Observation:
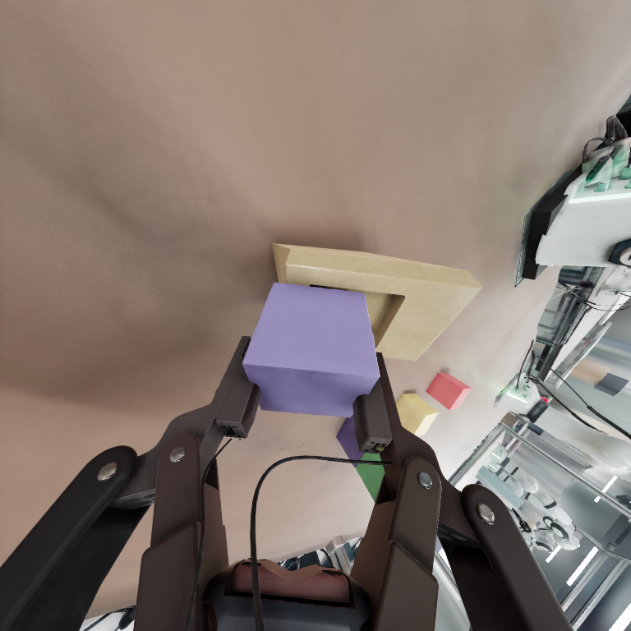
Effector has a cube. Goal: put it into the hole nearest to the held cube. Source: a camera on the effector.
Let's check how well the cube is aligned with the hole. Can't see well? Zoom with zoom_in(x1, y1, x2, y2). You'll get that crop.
zoom_in(160, 160, 510, 510)
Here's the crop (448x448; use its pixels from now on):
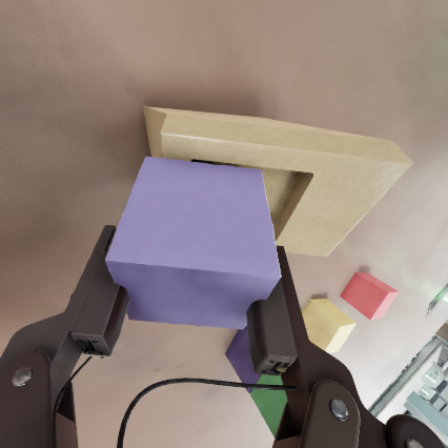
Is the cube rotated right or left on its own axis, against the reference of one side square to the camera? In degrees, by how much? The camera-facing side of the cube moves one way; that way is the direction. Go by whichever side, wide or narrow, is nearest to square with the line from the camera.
Right, 1 degree
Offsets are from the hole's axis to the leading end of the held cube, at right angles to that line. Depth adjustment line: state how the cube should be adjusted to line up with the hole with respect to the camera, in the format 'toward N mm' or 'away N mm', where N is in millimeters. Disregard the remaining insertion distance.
away 6.2 mm
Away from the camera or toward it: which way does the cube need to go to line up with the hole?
away
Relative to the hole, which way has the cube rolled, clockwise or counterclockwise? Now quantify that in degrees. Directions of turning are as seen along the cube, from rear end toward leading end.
0 degrees
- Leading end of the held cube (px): (199, 200)
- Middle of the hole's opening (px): (240, 206)
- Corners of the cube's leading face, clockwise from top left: (144, 154), (263, 168), (239, 234), (151, 225)
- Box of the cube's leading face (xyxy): [144, 154, 263, 234]
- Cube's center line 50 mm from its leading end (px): (191, 282)
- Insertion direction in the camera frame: [0.07, -0.71, 0.70]
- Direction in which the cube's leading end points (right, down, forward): [0.07, -0.71, 0.70]
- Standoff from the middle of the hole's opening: 1.6 mm
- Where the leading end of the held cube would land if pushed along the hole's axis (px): (199, 198)
